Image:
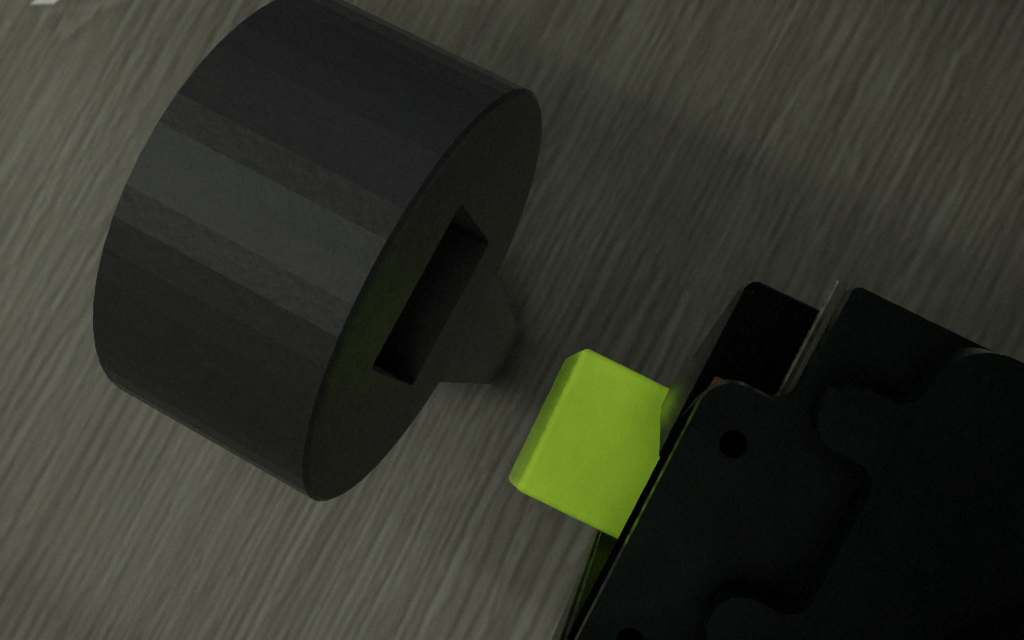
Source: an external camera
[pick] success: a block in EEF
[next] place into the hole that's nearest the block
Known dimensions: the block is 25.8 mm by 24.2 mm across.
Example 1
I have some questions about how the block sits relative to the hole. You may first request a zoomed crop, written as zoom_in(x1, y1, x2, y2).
zoom_in(200, 130, 660, 590)
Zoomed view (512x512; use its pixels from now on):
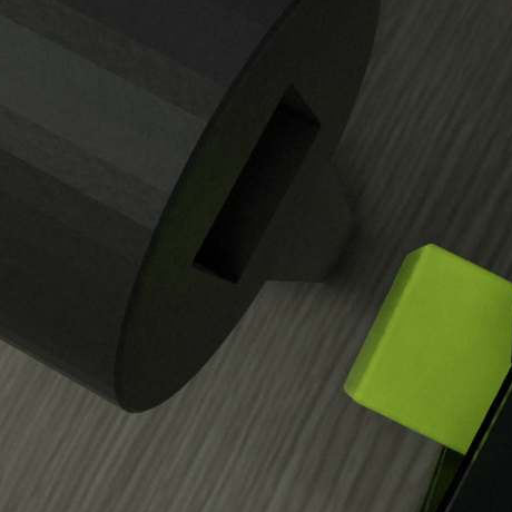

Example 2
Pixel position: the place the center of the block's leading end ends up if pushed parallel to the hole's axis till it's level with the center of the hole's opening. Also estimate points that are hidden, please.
(236, 241)

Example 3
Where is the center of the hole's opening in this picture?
(261, 190)

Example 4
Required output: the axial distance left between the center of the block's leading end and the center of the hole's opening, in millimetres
24.9

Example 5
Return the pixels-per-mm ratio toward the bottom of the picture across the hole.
6.7

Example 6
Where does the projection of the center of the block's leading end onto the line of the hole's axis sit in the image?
(408, 267)

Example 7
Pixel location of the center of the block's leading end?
(381, 319)

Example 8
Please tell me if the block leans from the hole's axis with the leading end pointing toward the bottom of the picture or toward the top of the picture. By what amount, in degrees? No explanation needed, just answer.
2 degrees down

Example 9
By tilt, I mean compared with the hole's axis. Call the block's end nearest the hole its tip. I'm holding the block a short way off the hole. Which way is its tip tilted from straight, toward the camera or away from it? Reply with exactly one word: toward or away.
toward

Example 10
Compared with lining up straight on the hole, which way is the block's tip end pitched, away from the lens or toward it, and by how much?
Toward the lens, 11°

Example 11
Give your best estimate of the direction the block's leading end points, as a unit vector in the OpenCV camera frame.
[-0.90, -0.44, -0.02]

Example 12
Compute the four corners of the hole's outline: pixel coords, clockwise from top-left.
(290, 80), (322, 125), (236, 284), (189, 266)

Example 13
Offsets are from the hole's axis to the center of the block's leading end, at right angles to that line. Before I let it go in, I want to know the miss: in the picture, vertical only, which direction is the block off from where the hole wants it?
Down

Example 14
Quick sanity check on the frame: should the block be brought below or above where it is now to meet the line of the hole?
Above

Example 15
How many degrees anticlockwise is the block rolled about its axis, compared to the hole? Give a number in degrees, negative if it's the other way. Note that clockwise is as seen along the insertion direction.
-2

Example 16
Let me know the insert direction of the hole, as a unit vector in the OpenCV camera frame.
[-0.87, -0.46, 0.17]

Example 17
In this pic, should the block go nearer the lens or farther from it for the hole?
Nearer

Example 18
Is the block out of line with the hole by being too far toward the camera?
No

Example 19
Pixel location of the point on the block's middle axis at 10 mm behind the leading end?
(442, 349)

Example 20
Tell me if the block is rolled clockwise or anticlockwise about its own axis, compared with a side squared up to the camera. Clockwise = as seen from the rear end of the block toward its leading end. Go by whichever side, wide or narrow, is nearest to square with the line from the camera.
Clockwise
